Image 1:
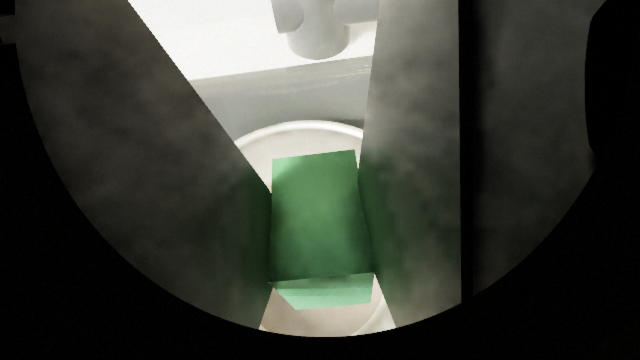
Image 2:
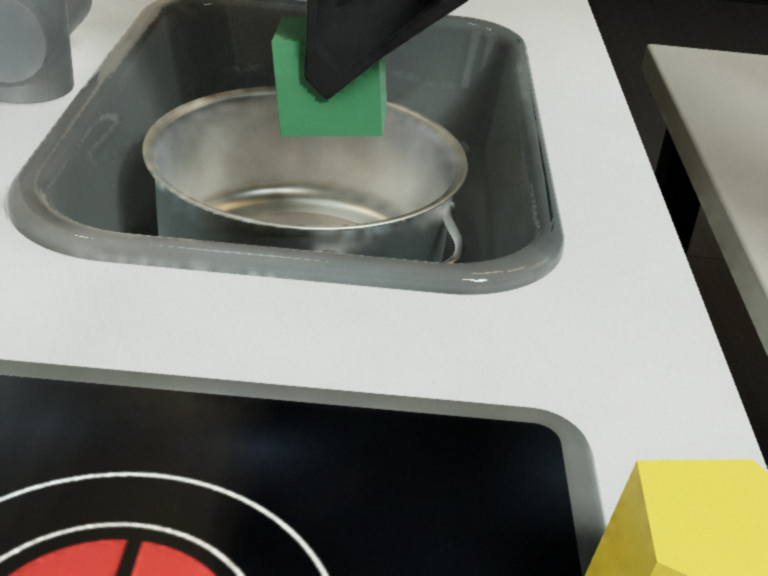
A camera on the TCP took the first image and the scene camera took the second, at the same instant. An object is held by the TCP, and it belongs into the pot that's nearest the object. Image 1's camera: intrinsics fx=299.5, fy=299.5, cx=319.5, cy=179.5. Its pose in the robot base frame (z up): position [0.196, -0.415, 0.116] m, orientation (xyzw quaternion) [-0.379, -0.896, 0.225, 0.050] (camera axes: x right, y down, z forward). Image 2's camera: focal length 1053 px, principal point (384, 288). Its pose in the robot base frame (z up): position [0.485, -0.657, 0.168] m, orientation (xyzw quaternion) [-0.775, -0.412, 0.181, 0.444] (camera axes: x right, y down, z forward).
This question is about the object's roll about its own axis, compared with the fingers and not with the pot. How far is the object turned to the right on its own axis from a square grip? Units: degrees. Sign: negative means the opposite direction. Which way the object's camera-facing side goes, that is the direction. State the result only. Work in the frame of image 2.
-1
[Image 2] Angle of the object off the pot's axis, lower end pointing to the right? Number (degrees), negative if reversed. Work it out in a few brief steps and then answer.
Lower end at (335, 121)
10 mm back along its center line: (333, 97)
If it were straight, that would be at (336, 97)
The difference has a component of 3.2 px to the left
At about 2.65 px/mm, that's 3.2 / 2.65 = 1.2 mm
Its top leans asin(1.2 / 10) = 7° that way, so its lower end points to the right
Final answer: 7
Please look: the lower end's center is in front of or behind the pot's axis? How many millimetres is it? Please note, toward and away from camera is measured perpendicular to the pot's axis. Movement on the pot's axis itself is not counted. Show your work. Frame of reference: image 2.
Image 2: lower end at (335, 121), pot at (307, 147)
Image 1: lower end at (328, 253), pot at (300, 238)
Let g be the gap along the axis, d the offset away from image 2's camera, and s the offset to the right in image 2
s ≈ 9.8 mm
In image 2 it looks 10.6 mm out along the axis: 0.9 g + 0.43 d - 0.01 s = 10.6
In image 1 it looks 6.8 mm across the axis (right is positive): 0.95 d - 0.32 s = 6.8
Solving: g = 6.9 mm, d = 10.5 mm
Final answer: behind, 10.5 mm
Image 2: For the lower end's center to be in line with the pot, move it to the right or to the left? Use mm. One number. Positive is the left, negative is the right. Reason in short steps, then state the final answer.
Lower end at (335, 121), pot at (307, 147)
Gap along the axis ≈ 6.8 mm
Pushed straight in, it lands at (334, 137)
Its miss has a component of 25.7 px to the right
Scale that way ≈ 2.62 px/mm
Offset = 25.7 / 2.62 = 9.8 mm
Final answer: 9.8
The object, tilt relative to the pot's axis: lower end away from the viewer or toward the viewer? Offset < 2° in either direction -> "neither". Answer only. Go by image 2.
neither
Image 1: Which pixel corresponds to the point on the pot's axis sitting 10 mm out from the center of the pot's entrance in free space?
(296, 231)
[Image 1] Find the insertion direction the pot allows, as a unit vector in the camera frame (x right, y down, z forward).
[0.08, 0.44, 0.89]
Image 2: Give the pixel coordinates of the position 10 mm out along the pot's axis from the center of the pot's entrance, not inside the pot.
(308, 123)
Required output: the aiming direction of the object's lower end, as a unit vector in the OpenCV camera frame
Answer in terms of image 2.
[0.04, 0.83, 0.55]
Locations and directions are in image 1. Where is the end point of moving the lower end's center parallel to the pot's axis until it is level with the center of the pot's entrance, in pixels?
(329, 256)
